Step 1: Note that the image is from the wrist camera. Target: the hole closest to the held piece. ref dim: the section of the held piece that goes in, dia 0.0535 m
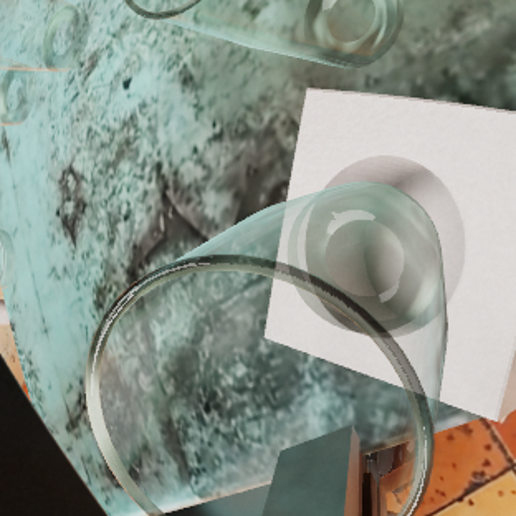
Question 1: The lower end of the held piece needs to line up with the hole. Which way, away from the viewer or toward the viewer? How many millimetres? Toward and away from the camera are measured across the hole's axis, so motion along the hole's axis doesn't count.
away, 2.0 mm

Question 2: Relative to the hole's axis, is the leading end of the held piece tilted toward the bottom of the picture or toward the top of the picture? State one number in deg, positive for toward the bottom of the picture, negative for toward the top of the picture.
-15.6

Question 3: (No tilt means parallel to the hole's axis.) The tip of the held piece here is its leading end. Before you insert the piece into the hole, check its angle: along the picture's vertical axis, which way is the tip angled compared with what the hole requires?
Up

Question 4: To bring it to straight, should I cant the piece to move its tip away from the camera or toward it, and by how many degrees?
Tip toward the camera, 20.0°

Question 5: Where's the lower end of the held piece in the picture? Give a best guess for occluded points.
[367, 253]

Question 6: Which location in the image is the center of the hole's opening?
[379, 246]

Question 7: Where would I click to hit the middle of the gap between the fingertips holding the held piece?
[333, 473]

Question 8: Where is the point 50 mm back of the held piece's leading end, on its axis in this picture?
[328, 310]

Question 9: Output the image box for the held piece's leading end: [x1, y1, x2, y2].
[297, 180, 441, 322]

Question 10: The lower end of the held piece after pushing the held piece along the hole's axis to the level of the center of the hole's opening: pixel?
[385, 253]

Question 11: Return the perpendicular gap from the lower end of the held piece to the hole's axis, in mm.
3.0 mm
